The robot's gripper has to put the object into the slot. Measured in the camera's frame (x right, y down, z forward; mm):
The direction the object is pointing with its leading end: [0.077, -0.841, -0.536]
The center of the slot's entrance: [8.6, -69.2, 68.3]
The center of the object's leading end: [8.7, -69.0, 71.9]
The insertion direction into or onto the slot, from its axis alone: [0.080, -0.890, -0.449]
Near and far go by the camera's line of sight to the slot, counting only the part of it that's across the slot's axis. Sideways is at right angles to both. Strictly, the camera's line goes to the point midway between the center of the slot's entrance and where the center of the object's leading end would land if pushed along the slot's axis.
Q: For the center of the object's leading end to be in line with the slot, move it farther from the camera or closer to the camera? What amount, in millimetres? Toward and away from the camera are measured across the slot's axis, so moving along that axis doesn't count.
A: 3.1 mm closer
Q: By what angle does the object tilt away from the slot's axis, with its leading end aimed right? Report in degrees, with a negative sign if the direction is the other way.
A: 0
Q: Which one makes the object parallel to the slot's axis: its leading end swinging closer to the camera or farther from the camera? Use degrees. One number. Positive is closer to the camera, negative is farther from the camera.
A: -6
